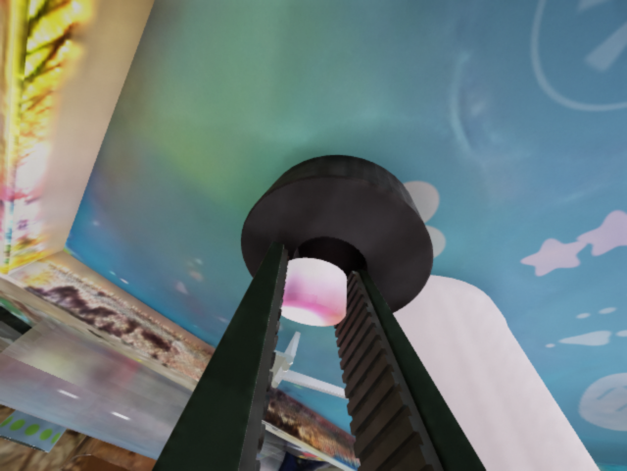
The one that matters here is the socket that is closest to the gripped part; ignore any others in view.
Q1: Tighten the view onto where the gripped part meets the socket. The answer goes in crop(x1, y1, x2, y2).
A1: crop(190, 170, 380, 360)
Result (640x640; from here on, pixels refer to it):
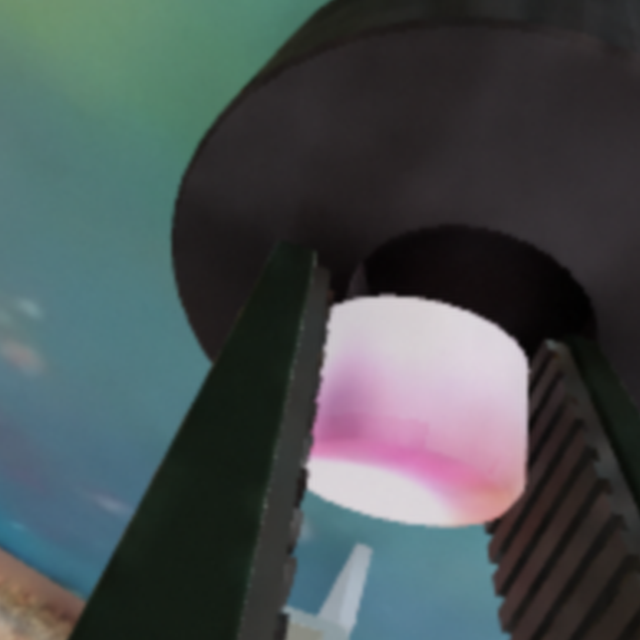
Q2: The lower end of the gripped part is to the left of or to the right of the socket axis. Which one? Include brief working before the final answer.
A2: Leading end at x=418, y=359, socket at x=469, y=329
Gap along the axis ≈ 6.5 mm
Pushed straight in, it lands at x=426, y=323
Its miss has a component of 42.7 px to the left
Scale that way ≈ 7.68 px/mm
Offset = 42.7 / 7.68 = 5.6 mm
=> left
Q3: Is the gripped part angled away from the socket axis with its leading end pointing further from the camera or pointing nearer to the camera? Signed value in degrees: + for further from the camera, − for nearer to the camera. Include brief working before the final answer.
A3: Leading end at x=418, y=359
10 mm back along its center line: x=406, y=436
If it were straight, that would be at x=402, y=423
The difference has a component of 14.1 px further from the camera
At about 5.62 px/mm, that's 14.1 / 5.62 = 2.5 mm
Its tail end leans asin(2.5 / 10) = 14° that way, so its leading end points nearer to the camera
=> -14
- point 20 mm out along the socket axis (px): x=447, y=457
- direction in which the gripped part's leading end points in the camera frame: [0.14, -0.76, 0.64]
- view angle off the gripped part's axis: 61°
